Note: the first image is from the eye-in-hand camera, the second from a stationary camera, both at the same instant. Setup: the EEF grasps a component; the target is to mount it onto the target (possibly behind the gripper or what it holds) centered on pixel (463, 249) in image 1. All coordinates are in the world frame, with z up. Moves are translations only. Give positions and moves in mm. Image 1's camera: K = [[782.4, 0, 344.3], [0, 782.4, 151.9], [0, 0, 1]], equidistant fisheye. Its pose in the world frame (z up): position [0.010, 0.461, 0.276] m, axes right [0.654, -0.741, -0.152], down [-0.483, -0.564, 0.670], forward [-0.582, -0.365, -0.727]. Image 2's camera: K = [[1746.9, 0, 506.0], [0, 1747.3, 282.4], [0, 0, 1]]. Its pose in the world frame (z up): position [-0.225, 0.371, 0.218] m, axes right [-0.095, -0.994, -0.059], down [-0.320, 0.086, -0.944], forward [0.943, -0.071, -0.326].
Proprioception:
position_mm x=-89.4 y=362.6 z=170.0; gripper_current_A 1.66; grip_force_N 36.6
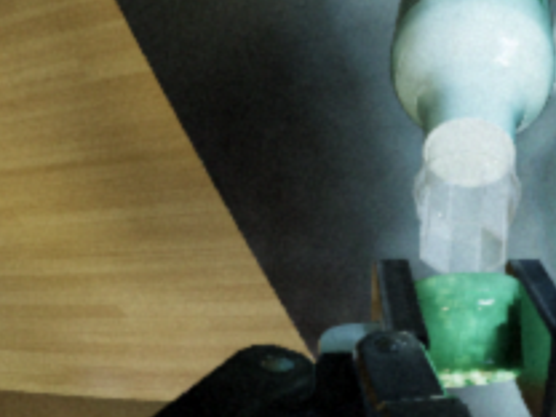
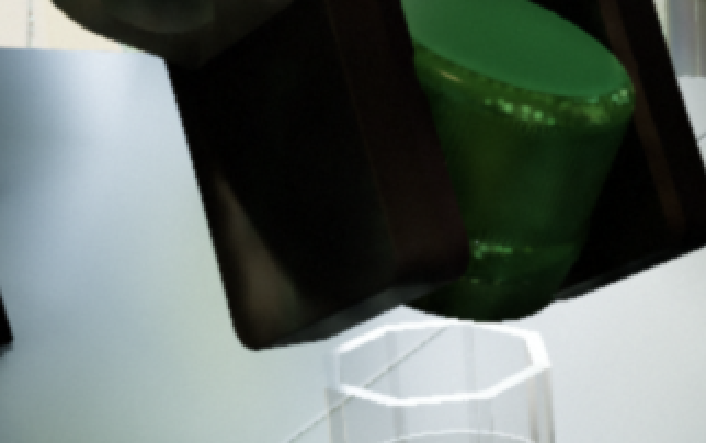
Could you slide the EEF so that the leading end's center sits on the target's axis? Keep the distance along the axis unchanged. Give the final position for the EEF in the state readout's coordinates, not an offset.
x=-89.4 y=362.2 z=170.0
